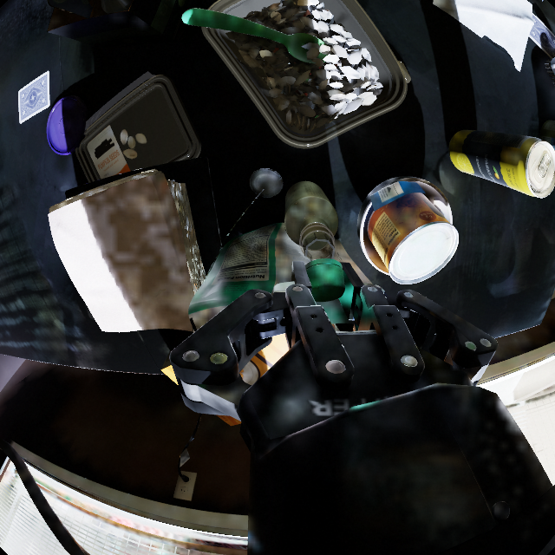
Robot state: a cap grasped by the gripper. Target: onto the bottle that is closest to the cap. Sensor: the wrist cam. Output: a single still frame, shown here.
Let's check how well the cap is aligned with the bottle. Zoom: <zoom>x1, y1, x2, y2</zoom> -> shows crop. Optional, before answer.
<zoom>260, 210, 360, 310</zoom>
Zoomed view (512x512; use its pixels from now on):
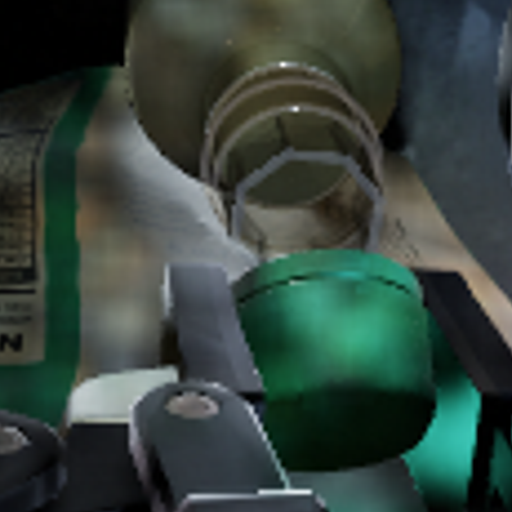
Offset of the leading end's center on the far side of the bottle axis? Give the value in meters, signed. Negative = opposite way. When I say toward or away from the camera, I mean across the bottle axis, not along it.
0.0057
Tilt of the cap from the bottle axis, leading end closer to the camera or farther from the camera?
closer
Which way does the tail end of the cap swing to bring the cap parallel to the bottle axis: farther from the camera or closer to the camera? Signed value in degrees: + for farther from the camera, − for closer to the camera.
-31
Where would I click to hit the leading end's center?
[320, 303]
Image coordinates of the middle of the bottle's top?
[307, 222]
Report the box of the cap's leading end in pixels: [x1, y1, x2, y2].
[218, 247, 421, 352]
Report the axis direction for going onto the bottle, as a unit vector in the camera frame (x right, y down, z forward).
[0.04, -0.49, 0.87]
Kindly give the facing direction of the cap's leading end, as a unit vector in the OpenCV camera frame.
[0.00, -0.88, 0.48]
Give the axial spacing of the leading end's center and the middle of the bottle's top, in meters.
0.0116
